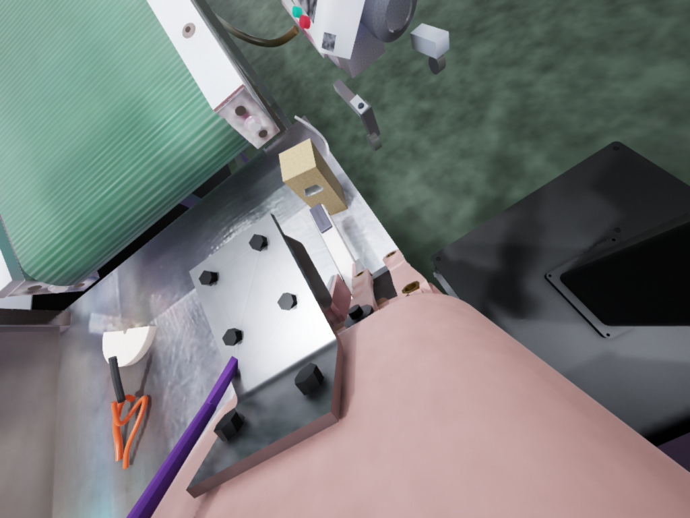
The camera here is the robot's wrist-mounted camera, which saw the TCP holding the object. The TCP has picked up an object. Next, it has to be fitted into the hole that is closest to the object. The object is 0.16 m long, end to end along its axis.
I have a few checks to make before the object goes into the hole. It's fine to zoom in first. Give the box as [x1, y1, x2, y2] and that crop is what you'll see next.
[260, 160, 400, 300]
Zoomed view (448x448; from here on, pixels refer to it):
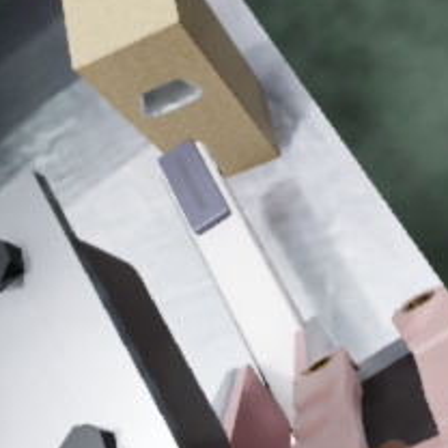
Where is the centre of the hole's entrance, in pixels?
(167, 97)
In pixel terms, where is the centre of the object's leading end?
(178, 154)
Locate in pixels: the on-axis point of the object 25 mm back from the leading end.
(212, 219)
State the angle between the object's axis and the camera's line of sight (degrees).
54
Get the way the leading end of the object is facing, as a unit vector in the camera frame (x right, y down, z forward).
[-0.43, -0.82, 0.38]
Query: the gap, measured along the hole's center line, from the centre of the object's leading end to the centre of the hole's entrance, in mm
22.9
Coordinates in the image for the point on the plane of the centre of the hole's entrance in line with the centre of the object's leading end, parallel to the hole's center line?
(165, 91)
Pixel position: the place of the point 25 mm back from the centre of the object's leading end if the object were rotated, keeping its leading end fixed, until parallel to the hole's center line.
(193, 228)
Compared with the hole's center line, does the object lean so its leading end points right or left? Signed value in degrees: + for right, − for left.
-13
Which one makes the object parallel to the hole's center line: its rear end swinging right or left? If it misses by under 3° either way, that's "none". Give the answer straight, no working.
Left
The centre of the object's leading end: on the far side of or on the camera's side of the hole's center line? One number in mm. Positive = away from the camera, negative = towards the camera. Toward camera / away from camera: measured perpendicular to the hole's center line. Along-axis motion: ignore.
-3.0
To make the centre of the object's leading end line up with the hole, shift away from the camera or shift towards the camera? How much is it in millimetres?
3.0 mm away
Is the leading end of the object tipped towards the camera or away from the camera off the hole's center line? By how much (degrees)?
4° away
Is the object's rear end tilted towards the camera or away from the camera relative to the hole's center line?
Towards
